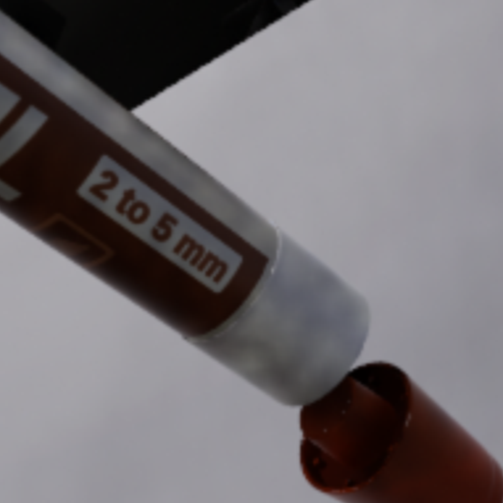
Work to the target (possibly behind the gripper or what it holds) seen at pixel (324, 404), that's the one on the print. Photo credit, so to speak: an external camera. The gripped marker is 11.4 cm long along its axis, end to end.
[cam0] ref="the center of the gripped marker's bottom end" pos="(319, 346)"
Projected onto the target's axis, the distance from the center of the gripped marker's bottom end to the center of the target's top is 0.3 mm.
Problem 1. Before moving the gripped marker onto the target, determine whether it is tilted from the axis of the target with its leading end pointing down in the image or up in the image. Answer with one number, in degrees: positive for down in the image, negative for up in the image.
-1
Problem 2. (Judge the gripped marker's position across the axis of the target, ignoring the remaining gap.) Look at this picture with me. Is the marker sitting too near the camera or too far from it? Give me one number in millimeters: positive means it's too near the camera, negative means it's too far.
-7.8 mm
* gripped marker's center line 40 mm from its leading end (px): (73, 166)
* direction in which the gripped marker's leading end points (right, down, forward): [0.66, 0.53, 0.54]
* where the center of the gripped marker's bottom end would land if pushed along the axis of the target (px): (321, 347)
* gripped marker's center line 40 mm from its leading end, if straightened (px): (78, 165)
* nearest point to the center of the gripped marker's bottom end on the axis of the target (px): (323, 403)
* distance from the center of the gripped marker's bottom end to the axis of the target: 9.6 mm
